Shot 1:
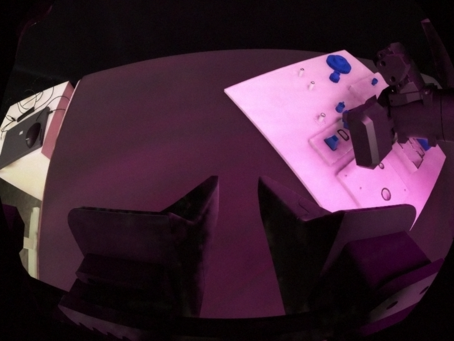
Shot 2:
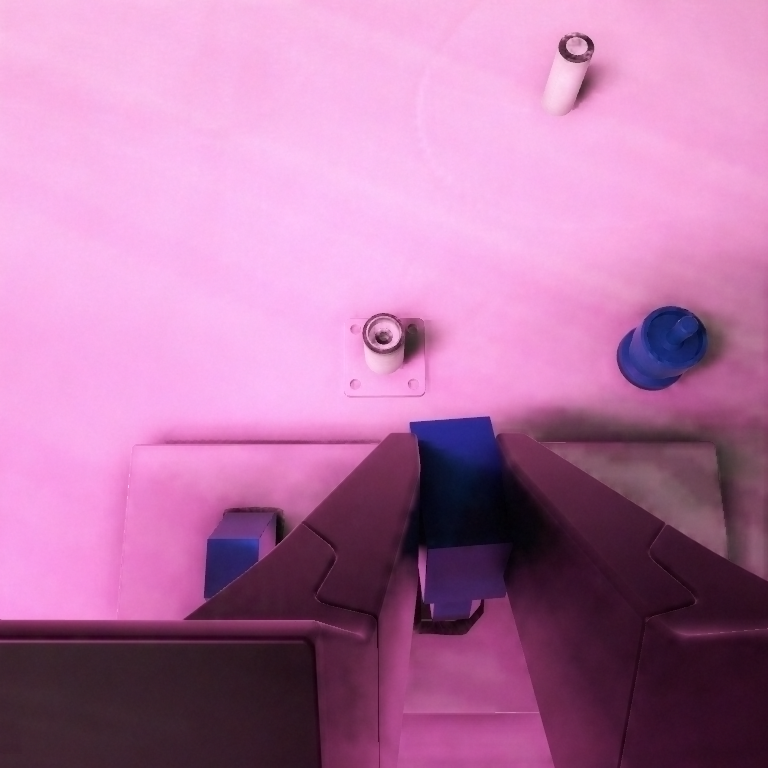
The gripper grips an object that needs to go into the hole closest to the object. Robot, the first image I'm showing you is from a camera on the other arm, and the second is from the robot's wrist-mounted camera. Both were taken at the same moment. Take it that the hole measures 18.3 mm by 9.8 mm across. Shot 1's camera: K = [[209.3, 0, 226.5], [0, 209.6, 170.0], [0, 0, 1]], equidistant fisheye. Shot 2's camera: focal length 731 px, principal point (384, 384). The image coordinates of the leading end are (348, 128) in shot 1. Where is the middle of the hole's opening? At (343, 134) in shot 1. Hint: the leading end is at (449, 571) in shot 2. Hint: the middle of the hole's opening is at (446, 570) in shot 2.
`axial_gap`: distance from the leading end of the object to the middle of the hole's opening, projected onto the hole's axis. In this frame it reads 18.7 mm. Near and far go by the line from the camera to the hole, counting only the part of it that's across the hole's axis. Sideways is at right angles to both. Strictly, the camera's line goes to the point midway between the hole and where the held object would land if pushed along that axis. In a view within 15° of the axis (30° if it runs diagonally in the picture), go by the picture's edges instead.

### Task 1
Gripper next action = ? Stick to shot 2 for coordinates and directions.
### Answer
Tilt the object's rear end 27 deg toward the bottom of the picture, pivoting on its leading end. Turn it 5 deg clockwise, as seen from its rear end. Move the object 0.8 mm to the right. Then guide it straight in.
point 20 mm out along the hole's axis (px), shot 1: (349, 127)
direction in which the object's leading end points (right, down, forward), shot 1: [0.23, 0.73, 0.64]
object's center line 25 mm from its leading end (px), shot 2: (460, 484)
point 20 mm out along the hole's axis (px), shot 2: (455, 568)
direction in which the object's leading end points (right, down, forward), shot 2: [0.01, 0.67, 0.74]
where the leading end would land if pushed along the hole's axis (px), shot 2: (441, 573)
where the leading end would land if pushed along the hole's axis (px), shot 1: (343, 135)
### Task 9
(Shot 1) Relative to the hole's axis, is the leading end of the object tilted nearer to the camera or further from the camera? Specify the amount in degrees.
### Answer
Unclear from this view: somewhere between 23 deg nearer and 9 deg further. A closer look or another angle would help.
